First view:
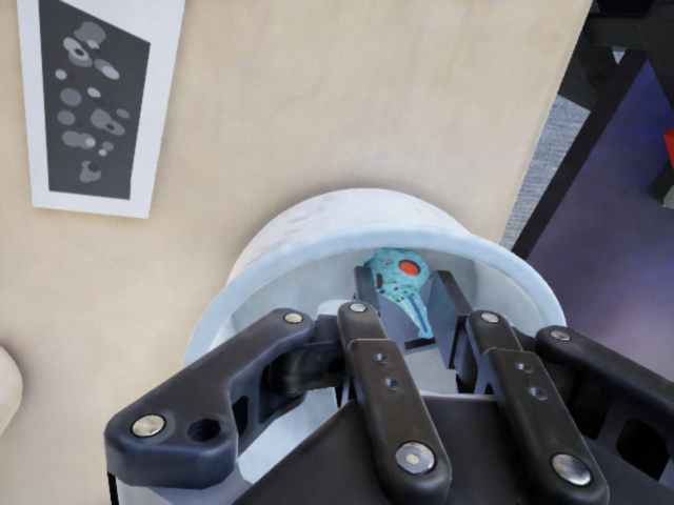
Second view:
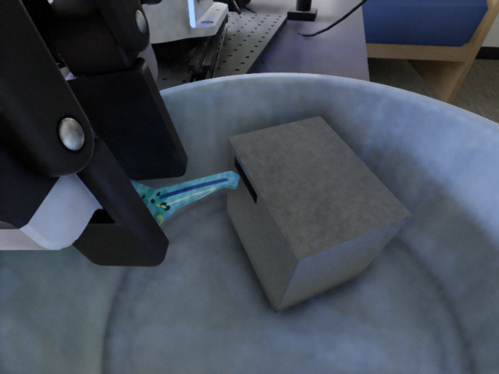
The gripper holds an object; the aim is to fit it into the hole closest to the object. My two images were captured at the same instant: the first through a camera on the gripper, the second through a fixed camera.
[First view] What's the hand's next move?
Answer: Tilt the object's rear end 7° to the right and 4° away from the viewer, pivoting on its leading end. Move the object 2 mm to the left. Then push it straight in.
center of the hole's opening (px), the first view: (426, 341)
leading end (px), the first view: (431, 337)
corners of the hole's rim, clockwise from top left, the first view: (404, 342), (448, 331), (450, 339), (405, 350)
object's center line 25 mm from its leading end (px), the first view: (410, 300)
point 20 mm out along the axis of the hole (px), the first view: (414, 308)
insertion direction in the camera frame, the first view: [0.36, 0.79, 0.49]
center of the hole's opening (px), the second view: (245, 179)
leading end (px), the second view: (238, 176)
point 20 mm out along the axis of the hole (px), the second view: (190, 194)
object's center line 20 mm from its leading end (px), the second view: (186, 192)
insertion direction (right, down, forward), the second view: [0.91, -0.27, 0.30]
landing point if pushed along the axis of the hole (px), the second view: (242, 175)
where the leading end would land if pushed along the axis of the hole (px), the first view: (431, 339)
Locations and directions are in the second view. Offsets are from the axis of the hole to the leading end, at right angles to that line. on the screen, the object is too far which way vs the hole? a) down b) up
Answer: b
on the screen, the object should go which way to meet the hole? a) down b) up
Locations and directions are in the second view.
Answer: a
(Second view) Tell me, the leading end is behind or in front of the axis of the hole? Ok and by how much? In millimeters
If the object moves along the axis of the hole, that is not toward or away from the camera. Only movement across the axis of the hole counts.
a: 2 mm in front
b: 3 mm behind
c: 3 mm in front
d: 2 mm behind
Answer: d
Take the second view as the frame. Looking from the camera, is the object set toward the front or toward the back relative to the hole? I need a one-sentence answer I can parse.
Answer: It is set toward the back.
